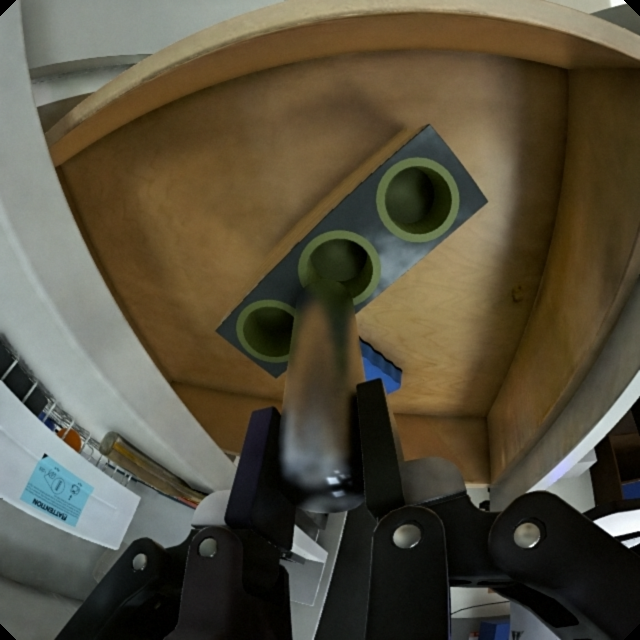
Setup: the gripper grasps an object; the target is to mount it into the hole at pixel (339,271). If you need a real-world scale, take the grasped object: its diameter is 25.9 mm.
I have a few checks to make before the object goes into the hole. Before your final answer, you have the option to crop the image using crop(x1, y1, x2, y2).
crop(200, 220, 520, 540)
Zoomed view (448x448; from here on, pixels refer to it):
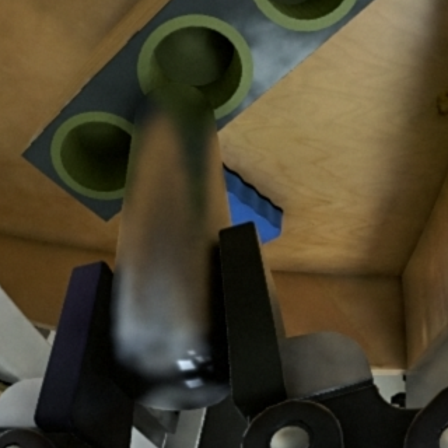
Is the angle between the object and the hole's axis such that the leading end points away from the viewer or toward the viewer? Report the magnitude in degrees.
4° toward
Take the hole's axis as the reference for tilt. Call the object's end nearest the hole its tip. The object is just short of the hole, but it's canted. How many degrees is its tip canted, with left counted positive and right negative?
+2°
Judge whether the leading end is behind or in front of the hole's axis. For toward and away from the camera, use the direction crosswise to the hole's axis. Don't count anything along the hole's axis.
behind
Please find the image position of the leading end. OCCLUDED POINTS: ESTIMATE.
(174,116)
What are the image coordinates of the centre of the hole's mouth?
(195,71)
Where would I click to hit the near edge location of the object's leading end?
(174,80)
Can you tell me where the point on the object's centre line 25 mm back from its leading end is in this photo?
(175,161)
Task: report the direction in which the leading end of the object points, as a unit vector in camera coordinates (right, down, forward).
[0.01, -0.55, 0.83]
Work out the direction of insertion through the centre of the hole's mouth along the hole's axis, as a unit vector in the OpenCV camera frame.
[0.04, -0.49, 0.87]
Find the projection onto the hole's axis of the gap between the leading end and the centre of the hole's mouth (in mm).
1.5
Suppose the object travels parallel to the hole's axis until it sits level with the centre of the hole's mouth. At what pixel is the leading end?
(174,114)
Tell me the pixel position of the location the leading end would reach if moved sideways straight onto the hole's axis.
(195,73)
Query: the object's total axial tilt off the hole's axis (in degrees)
5
